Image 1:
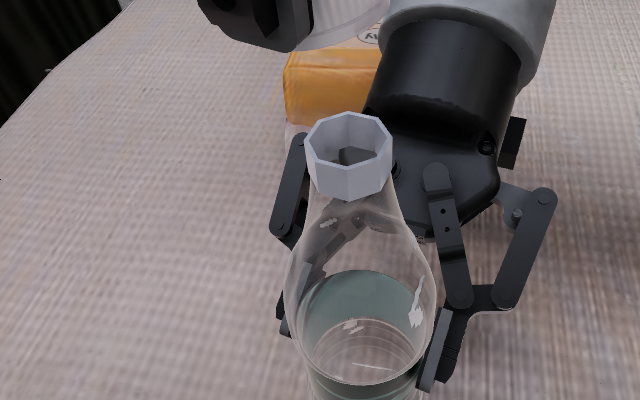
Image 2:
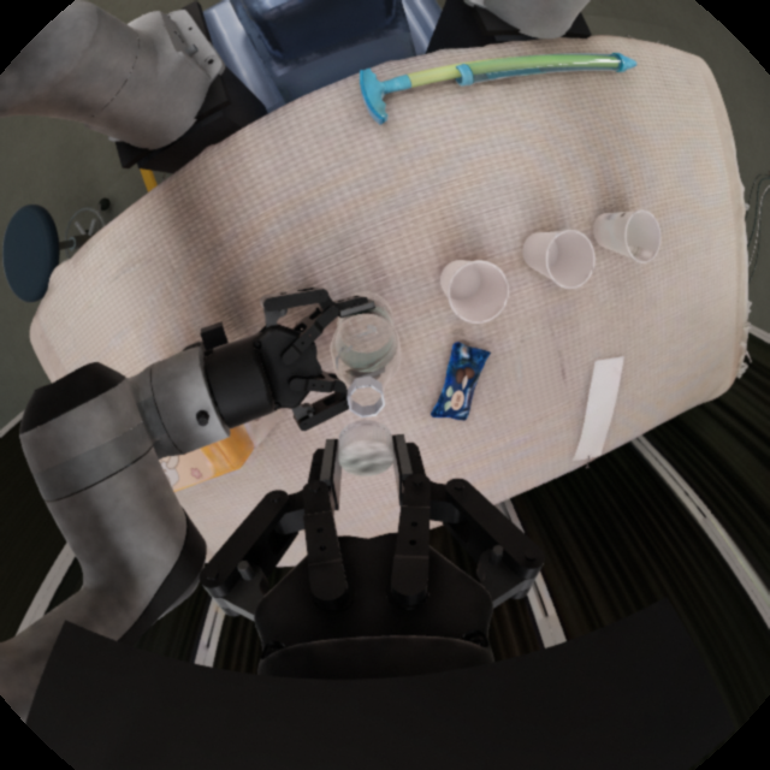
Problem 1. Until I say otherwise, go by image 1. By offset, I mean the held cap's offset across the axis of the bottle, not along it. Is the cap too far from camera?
Yes
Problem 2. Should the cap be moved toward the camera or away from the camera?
toward the camera
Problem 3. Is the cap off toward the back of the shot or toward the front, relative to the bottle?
Toward the back
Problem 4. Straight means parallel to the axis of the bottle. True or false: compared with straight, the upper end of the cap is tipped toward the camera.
False
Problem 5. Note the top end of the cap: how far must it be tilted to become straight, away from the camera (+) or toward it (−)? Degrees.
-6°
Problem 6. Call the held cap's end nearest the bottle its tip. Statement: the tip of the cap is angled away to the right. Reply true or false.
true
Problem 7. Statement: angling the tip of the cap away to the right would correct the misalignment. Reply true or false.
false
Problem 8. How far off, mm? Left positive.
3.2 mm
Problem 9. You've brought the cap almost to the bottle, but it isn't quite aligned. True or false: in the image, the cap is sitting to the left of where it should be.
True
